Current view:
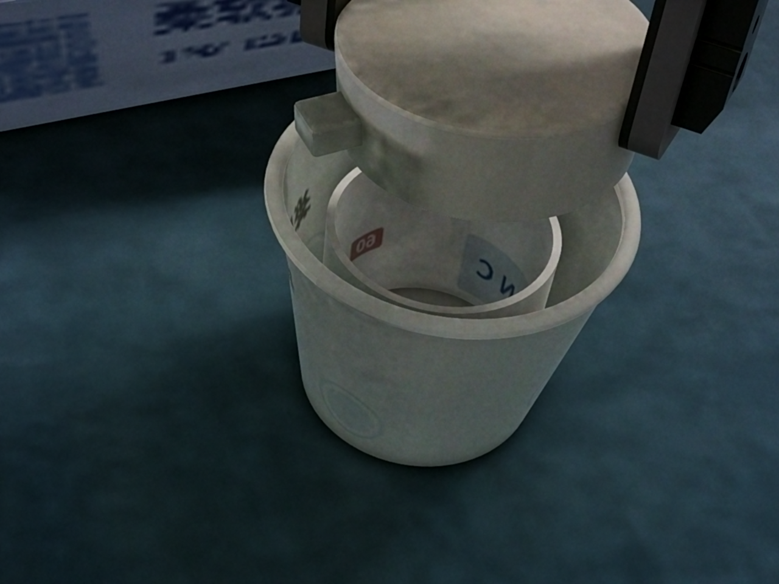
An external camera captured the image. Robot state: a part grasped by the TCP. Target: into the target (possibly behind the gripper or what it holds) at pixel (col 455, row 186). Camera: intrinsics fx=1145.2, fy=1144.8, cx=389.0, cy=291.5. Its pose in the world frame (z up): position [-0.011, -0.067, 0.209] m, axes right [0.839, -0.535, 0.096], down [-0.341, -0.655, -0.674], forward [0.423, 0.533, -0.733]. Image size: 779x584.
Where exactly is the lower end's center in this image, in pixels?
(486, 124)

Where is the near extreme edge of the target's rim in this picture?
(429, 313)

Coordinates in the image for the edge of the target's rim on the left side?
(284, 154)

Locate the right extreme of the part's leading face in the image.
(635, 144)

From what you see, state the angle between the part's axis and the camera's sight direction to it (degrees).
53°

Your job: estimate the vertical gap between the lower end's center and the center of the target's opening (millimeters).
19.7 mm

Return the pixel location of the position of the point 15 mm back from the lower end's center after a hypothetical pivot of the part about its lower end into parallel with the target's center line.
(500, 55)

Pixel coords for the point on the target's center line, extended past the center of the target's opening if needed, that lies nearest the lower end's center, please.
(470, 106)

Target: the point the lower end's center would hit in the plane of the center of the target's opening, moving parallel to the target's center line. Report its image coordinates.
(470, 204)

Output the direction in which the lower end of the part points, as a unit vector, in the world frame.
[0.03, -0.06, -1.00]

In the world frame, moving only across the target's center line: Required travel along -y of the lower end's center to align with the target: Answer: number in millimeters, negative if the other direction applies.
-5.6

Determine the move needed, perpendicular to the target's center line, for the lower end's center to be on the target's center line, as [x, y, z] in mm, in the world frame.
[0.3, 5.6, 0.0]

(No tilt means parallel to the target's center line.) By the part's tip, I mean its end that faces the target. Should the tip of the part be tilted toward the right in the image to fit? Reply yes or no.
no

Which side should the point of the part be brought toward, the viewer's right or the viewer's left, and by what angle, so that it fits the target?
The viewer's left, 4°

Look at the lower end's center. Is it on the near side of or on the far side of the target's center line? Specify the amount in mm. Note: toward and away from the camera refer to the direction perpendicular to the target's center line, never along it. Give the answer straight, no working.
near side, 4.3 mm

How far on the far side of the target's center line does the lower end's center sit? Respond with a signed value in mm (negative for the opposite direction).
-4.3

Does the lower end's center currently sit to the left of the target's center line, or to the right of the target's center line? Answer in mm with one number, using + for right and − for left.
3.6

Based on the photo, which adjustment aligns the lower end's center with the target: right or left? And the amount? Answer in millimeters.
left, 3.6 mm

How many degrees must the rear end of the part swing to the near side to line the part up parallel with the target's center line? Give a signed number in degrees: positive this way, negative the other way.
1
